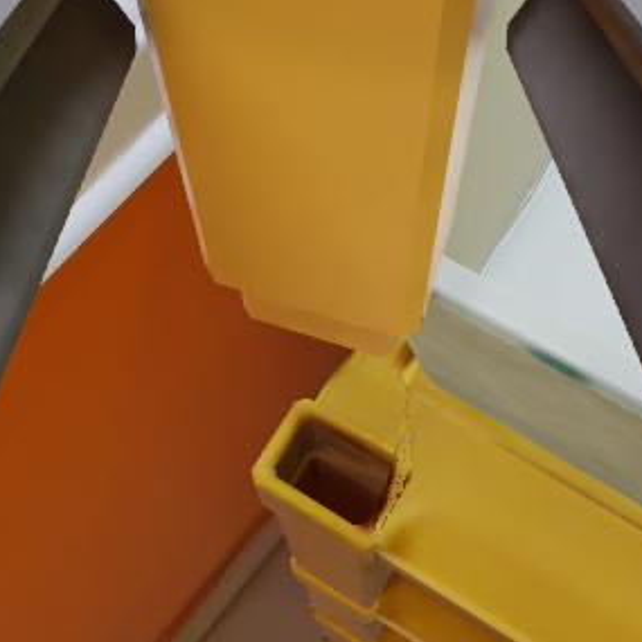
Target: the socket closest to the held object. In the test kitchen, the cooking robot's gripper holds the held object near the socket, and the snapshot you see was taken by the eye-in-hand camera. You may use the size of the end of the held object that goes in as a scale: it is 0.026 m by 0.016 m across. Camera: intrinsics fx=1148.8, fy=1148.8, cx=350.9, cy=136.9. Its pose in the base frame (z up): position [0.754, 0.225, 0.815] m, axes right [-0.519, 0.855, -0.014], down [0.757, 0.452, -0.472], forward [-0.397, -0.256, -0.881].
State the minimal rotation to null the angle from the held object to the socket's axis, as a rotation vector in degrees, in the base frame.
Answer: [0, 2, 0]
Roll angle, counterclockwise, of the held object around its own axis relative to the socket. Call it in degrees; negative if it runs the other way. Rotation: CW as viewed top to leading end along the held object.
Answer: 14
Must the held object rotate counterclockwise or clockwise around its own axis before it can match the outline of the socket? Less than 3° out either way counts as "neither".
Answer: clockwise
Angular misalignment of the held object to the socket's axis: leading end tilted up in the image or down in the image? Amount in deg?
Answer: down, 2°
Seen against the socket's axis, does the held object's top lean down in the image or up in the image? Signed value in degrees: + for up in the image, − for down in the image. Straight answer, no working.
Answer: 2
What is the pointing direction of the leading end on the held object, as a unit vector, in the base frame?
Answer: [0.03, 0.00, -1.00]
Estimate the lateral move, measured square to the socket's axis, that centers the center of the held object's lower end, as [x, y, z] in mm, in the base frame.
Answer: [4.8, -0.7, 0.0]
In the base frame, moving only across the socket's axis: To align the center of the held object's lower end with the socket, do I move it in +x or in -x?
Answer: +x
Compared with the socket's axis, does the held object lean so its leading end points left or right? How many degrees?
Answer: left, 1°
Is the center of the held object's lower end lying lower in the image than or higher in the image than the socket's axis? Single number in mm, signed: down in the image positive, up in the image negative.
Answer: -4
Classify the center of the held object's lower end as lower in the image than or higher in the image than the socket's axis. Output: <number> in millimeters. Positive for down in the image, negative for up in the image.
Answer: -4
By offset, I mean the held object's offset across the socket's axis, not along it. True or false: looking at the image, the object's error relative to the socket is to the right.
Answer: True
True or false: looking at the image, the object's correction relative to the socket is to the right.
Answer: False
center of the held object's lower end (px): [330, 293]
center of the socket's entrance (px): [332, 471]
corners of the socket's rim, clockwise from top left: [305, 416], [395, 470], [360, 530], [269, 473]
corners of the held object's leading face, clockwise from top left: [273, 230], [418, 273], [391, 360], [240, 314]
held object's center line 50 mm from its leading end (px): [327, 147]
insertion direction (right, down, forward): [0.01, 0.47, 0.88]
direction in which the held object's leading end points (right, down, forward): [-0.01, 0.50, 0.87]
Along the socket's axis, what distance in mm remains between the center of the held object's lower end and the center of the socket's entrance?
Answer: Can't tell exactly when looking along the axis: probably 109 to 141 mm. A side view would help.
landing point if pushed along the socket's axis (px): [344, 457]
